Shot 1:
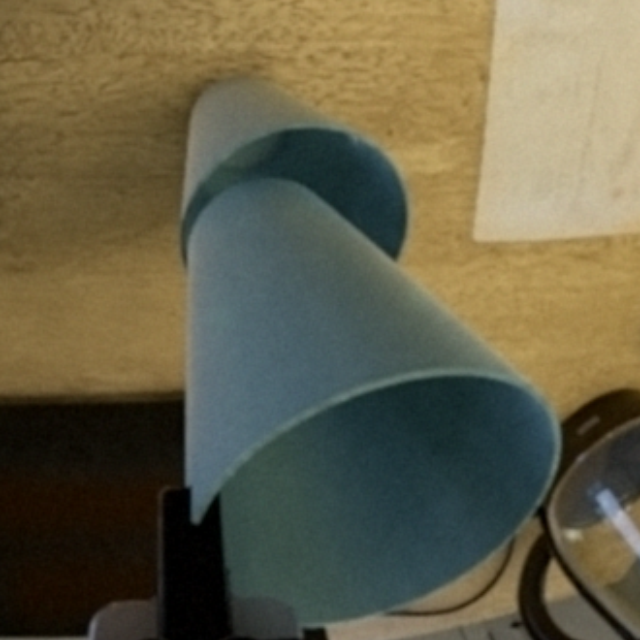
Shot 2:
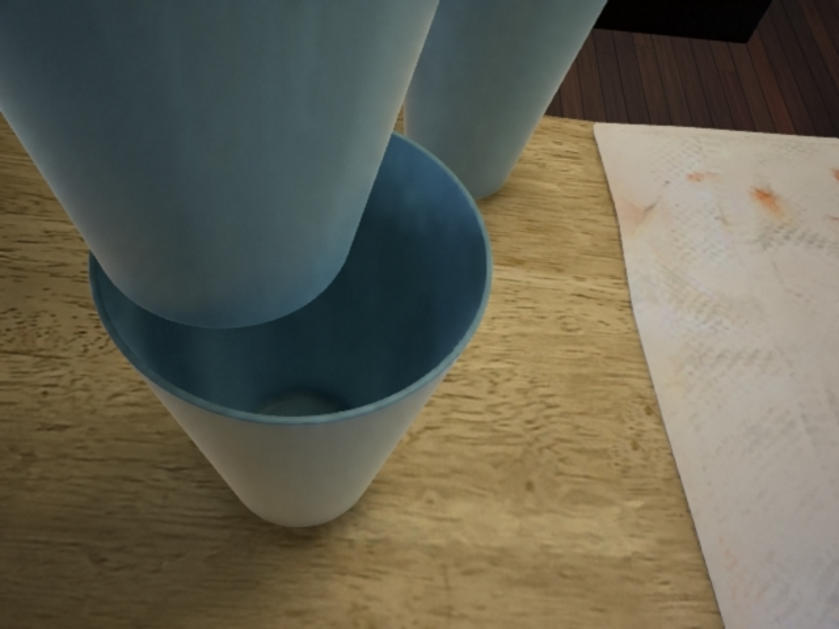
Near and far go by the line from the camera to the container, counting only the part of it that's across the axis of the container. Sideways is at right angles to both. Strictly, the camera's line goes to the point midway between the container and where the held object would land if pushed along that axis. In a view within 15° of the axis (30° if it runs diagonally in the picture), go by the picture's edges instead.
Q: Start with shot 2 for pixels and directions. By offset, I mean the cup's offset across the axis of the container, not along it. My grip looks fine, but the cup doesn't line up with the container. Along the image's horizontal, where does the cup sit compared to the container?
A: To the left of it.

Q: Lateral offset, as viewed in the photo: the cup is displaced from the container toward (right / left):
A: Left

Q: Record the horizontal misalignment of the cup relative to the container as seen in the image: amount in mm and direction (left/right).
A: 15.0 mm left
